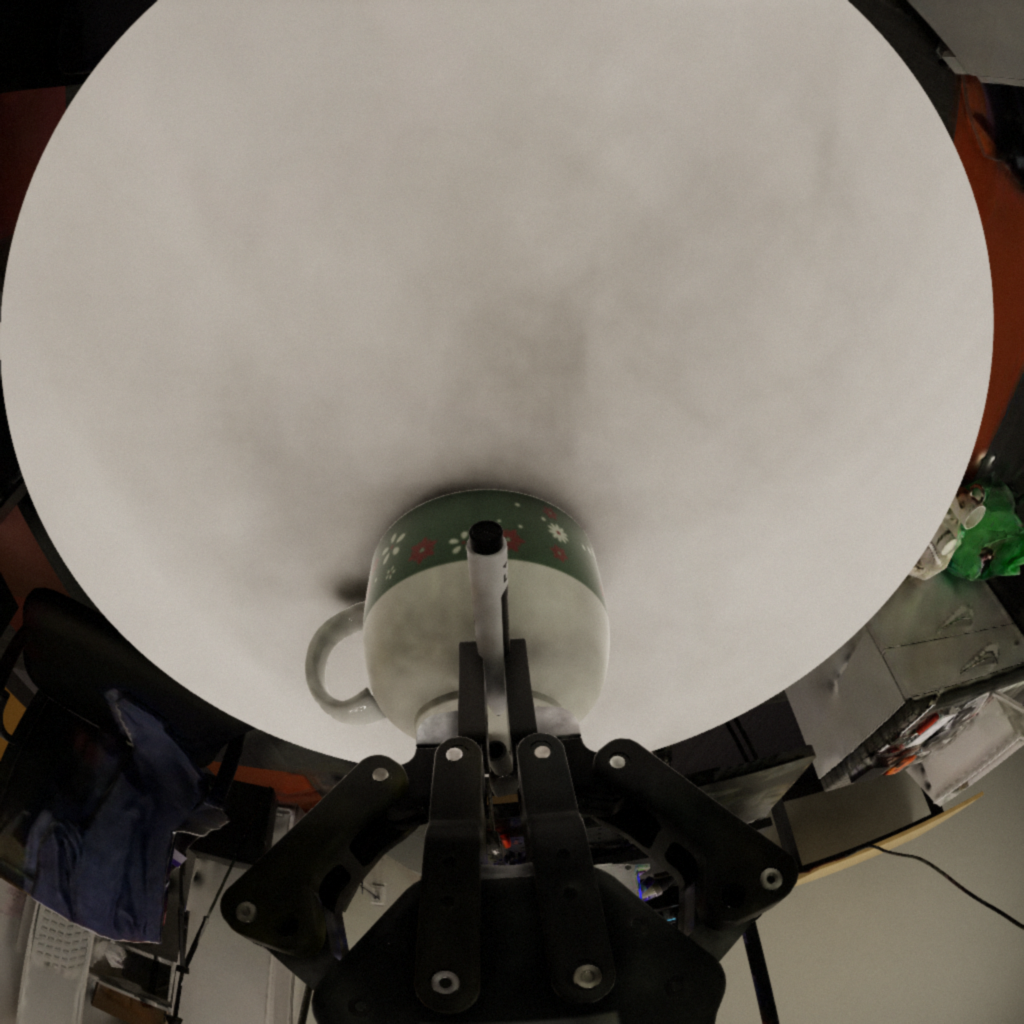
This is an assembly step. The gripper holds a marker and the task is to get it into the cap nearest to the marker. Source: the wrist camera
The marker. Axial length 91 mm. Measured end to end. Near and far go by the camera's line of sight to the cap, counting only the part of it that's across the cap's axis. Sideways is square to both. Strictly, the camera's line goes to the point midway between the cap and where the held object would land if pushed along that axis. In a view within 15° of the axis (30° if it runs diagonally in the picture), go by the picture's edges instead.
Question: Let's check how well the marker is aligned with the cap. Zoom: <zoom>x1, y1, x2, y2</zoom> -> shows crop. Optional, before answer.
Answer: <zoom>450, 660, 570, 780</zoom>
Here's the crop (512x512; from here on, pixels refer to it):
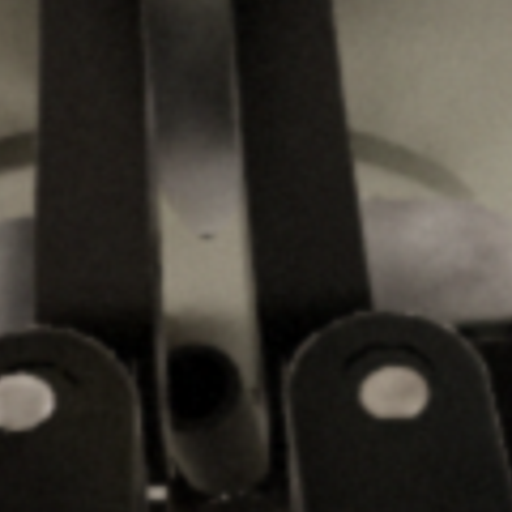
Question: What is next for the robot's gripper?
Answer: Swing the marker's rear end 9 degrees to the left and 4 degrees further from the camera, pivoting on its leading end. Shift the marker 7.3 mm to the left and 4.2 mm further from the camera. Then slide it straight in.
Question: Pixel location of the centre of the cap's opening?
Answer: (191, 386)
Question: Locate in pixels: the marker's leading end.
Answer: (206, 237)
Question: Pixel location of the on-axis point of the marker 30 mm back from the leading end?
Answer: (193, 53)
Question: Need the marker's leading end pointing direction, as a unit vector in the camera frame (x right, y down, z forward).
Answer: [0.01, 0.77, 0.63]
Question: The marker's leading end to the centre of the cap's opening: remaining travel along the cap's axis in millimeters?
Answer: 33.6 mm
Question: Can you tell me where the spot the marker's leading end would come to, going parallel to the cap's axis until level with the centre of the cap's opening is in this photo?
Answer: (274, 390)
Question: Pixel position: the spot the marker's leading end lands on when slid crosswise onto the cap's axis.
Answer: (113, 233)
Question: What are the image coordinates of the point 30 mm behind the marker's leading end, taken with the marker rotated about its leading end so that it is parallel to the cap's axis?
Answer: (128, 55)
